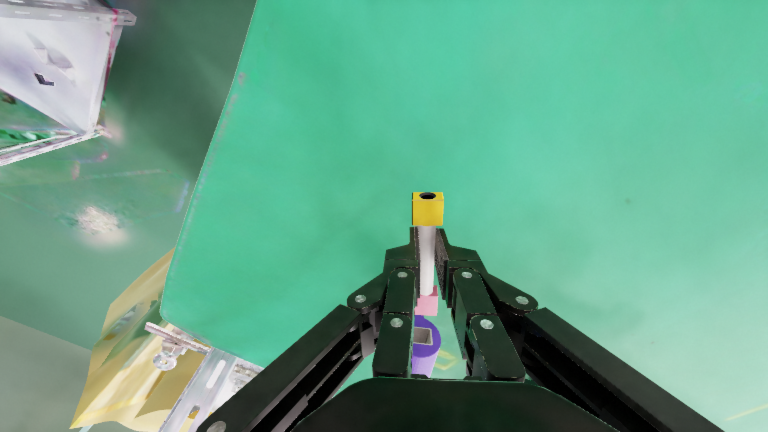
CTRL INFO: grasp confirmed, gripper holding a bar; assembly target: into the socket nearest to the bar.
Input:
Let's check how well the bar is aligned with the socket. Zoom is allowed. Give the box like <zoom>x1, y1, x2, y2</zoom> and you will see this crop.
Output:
<zoom>320, 260, 490, 430</zoom>
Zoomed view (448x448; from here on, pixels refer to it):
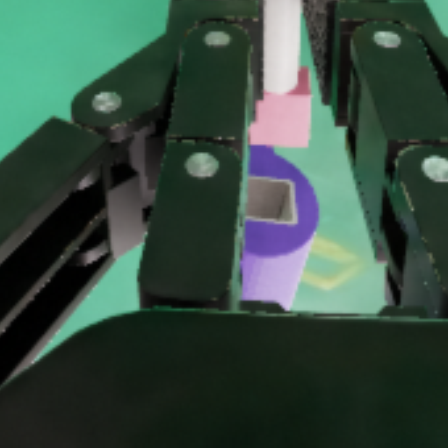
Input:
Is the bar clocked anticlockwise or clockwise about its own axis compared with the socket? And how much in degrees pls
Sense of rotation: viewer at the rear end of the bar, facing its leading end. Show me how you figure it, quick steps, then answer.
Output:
Across its leading end, its midline runs from (242,129) to (307,133)
Matched to the socket, that would run from (242,131) to (307,131)
So it's rolled about 3° clockwise
Answer: Clockwise, 3°
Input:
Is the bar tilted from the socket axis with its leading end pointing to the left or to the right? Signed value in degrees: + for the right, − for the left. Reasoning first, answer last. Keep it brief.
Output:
Leading end at (274,131)
30 mm back along its center line: (277,39)
If it were straight, that would be at (297,42)
The difference has a component of 20.0 px to the left
At about 4.43 px/mm, that's 20.0 / 4.43 = 4.5 mm
Its rear end leans asin(4.5 / 30) = 9° that way, so its leading end points to the right
Answer: 9
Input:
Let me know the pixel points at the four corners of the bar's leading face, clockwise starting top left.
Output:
(243,114), (306,117), (308,149), (242,145)
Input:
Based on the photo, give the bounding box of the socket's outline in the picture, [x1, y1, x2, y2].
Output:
[224, 175, 292, 222]
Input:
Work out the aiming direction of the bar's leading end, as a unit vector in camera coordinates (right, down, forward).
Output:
[0.05, 0.87, 0.49]
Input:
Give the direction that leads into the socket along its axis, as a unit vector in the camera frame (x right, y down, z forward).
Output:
[-0.10, 0.85, 0.51]
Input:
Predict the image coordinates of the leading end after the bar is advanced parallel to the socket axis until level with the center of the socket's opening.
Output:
(256,204)
